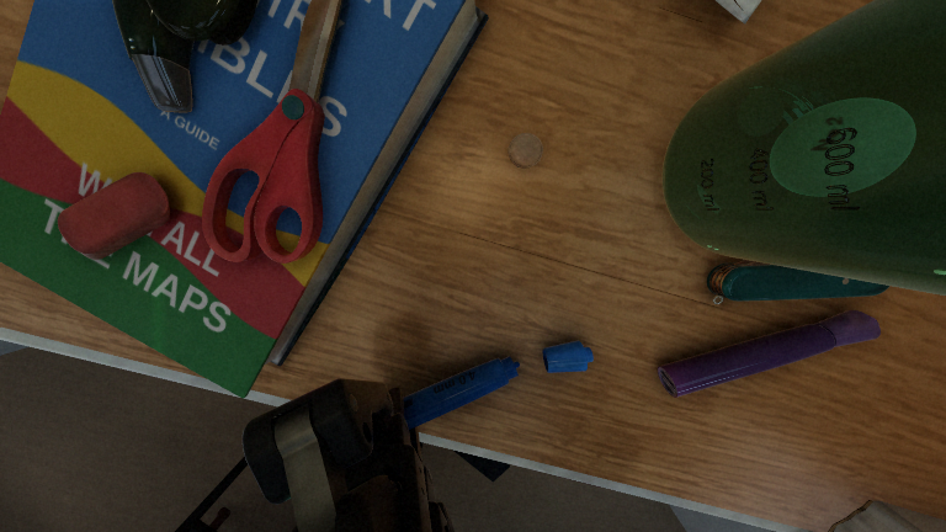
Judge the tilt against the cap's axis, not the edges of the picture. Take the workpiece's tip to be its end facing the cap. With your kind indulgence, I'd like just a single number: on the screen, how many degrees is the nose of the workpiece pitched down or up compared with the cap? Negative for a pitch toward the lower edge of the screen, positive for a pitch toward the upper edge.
+15°
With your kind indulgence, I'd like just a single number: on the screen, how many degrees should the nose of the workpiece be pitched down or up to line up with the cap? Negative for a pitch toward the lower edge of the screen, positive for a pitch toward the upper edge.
-15°
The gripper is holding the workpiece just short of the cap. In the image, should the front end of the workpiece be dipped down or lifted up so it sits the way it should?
down
